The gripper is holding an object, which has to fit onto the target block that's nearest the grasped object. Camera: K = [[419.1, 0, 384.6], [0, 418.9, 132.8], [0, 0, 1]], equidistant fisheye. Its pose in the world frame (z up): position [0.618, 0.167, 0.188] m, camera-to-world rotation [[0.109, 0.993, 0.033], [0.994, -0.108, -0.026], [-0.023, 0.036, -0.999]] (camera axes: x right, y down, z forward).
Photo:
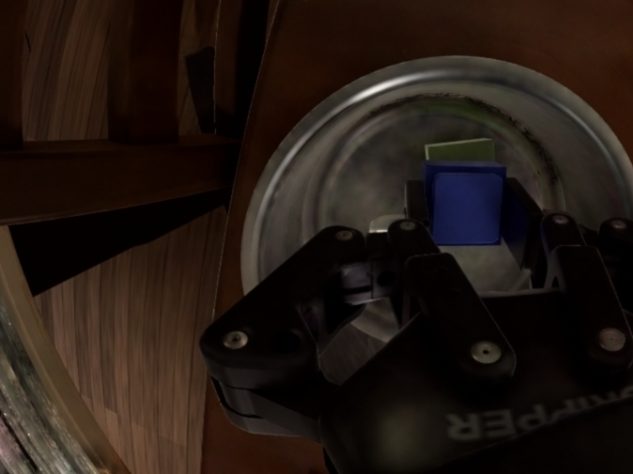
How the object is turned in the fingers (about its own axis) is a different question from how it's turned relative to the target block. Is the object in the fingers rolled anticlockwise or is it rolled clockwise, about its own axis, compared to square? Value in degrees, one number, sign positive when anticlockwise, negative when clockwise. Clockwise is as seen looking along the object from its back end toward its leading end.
-1

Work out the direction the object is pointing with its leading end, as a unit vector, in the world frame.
[-0.01, -0.04, -1.00]

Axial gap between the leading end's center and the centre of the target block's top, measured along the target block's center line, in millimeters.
Unclear when looking along the axis: probably 14 to 35 mm. A look from the side would help.
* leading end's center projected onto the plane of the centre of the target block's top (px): (450,190)
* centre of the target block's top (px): (464,176)
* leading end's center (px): (456,197)

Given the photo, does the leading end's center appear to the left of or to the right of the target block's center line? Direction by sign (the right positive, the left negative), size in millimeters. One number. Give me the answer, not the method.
-6.3

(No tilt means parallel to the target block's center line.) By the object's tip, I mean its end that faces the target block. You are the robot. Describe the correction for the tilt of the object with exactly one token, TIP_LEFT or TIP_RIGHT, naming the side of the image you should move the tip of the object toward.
TIP_RIGHT

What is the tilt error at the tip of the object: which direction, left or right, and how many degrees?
Left, 2°

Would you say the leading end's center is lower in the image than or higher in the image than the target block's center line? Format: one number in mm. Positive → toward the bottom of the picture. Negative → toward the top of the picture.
6.3

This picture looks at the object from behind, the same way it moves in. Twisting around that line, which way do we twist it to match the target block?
Counterclockwise.

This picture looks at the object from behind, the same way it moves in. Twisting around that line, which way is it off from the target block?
Clockwise.
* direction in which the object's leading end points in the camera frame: [-0.02, -0.04, 1.00]
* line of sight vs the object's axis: 16°

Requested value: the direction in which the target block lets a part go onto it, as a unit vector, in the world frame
[0.00, 0.00, -1.00]

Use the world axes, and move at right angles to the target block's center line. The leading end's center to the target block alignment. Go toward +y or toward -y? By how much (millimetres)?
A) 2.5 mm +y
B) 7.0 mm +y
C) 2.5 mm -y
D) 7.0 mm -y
B
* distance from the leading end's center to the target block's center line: 8.9 mm
